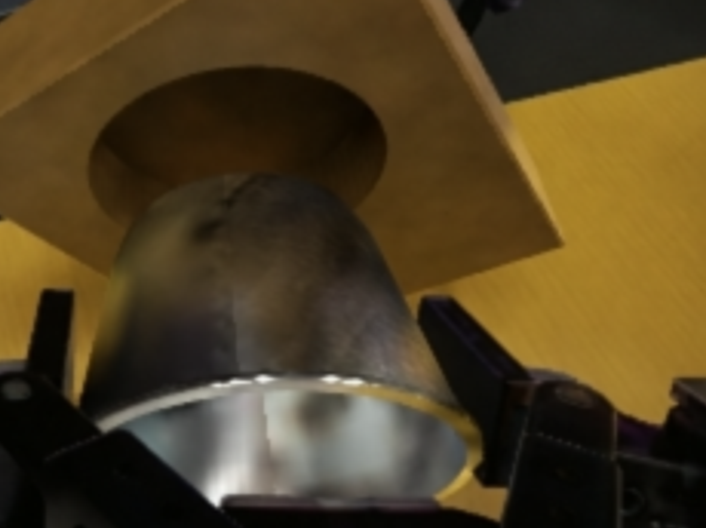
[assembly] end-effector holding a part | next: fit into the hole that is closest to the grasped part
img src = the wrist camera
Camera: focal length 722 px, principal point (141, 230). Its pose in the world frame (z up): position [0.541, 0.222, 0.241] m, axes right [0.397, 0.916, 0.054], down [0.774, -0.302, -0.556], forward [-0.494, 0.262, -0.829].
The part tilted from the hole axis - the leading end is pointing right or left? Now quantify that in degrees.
0°
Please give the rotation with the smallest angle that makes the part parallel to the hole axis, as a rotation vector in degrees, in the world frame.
[2, 5, 1]
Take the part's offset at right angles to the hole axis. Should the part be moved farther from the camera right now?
No
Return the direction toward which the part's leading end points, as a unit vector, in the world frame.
[-0.91, 0.40, -0.09]
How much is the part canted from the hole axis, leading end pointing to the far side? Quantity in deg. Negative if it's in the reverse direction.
5
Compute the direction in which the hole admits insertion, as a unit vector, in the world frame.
[-0.92, 0.39, 0.00]
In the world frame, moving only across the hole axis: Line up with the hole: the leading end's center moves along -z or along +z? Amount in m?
+z, 0.0158 m
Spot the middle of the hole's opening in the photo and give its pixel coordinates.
(234, 175)
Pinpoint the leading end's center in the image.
(239, 249)
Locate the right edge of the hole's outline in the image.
(386, 159)
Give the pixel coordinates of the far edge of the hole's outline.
(241, 252)
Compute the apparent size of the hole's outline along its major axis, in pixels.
301 px
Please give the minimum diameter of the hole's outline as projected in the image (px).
185 px
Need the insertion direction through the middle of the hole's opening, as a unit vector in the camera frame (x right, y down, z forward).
[-0.01, -0.83, 0.56]
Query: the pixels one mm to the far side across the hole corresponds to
2.6
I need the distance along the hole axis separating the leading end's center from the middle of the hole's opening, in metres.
0.0101 m
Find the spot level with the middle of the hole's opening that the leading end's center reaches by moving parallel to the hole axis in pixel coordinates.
(236, 214)
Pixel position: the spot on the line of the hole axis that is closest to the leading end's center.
(238, 211)
